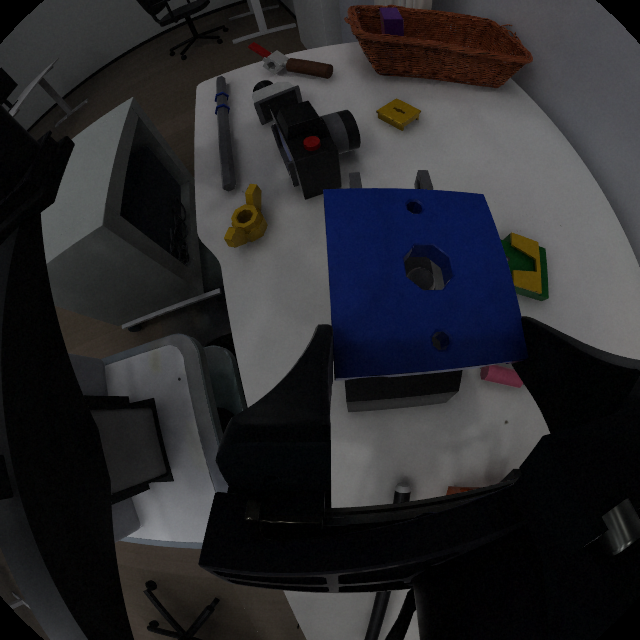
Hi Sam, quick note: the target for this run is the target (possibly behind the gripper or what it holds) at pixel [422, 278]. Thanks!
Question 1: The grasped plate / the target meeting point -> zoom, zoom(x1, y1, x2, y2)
zoom(260, 170, 560, 470)
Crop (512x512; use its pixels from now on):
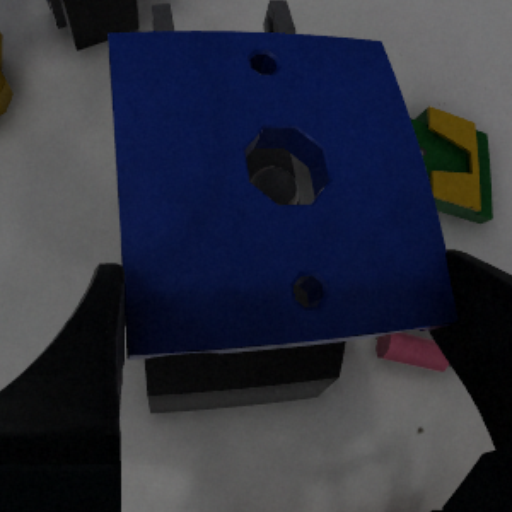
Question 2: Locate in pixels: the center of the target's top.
(277, 185)
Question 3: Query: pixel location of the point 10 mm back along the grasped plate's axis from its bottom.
(285, 167)
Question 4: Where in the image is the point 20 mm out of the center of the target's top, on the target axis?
(293, 159)
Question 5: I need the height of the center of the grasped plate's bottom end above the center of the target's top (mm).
11.2 mm
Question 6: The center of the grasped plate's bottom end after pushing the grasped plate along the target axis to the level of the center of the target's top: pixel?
(267, 197)
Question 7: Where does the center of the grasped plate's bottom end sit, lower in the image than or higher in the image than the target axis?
Lower
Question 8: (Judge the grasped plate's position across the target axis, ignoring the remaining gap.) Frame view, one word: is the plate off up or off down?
down
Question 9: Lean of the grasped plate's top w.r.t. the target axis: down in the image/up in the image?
Up
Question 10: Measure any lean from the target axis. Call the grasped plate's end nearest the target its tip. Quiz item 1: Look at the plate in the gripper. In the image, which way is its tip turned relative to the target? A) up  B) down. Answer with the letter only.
B
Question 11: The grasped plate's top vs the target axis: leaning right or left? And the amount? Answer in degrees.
Right, 4.4 degrees
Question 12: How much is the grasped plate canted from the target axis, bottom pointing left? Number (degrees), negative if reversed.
4.4
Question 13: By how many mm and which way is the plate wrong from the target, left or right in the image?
3.5 mm left
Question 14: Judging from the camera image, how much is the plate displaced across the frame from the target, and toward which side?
3.5 mm toward the left
